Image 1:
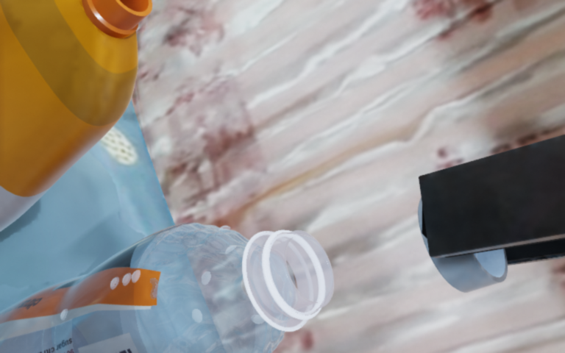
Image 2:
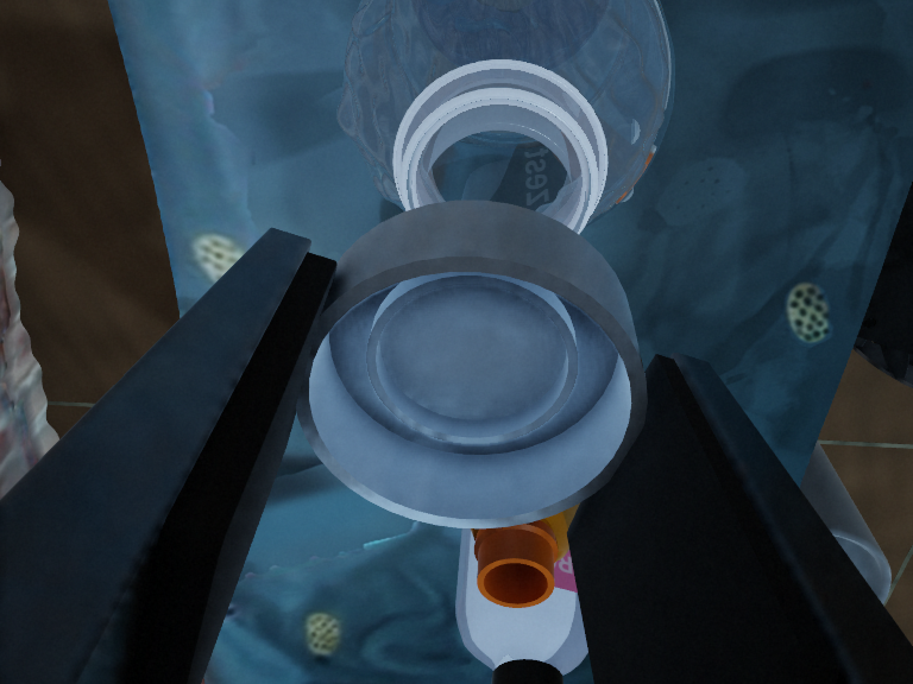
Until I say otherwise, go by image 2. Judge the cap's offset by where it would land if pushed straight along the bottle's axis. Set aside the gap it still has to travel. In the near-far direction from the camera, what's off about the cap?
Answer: It's too near the camera.

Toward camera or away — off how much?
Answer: 8.2 mm toward the camera.

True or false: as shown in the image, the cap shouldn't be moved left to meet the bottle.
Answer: True

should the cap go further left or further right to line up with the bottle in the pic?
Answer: further right

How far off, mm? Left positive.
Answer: 1.9 mm
